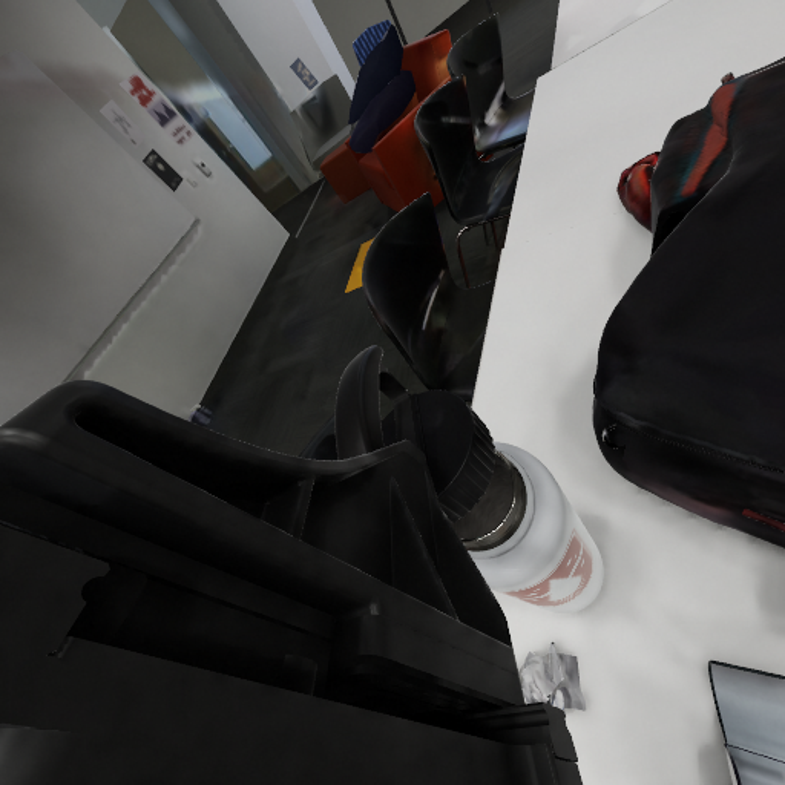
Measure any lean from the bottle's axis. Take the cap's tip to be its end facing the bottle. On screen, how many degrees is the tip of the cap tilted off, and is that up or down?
6°, down
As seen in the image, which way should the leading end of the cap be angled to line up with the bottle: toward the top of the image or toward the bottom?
top
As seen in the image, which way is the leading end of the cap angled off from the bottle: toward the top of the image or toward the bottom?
bottom
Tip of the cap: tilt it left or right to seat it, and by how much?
Left by 7°
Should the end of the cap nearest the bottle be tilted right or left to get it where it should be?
left
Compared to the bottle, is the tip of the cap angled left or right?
Right.
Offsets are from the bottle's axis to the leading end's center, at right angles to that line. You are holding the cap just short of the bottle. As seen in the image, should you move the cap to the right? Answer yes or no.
Yes
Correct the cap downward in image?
Yes
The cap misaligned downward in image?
No
